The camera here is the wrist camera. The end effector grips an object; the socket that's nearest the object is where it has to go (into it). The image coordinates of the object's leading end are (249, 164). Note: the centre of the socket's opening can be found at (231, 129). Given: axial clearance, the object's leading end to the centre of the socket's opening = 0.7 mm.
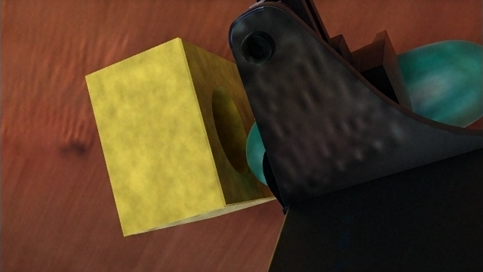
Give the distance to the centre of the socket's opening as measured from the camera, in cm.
17.1 cm

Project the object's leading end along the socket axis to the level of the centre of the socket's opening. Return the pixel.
(247, 165)

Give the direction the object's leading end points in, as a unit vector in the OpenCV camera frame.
[-0.90, 0.37, 0.22]

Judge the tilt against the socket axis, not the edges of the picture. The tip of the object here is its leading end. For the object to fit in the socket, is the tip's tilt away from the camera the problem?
No

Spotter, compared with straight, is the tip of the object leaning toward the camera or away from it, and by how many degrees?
Toward the camera, 6°

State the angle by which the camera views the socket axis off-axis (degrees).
71 degrees

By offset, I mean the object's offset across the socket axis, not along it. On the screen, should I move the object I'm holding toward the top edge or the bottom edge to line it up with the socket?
top

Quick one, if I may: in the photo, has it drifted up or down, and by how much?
Down, 12 mm

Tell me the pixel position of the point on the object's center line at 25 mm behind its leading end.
(325, 134)

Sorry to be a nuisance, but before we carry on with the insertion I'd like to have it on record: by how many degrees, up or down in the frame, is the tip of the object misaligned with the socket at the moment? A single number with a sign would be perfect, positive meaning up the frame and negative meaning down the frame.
-4°

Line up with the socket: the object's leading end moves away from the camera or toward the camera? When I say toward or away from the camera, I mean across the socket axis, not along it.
Toward

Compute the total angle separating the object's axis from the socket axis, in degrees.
7 degrees
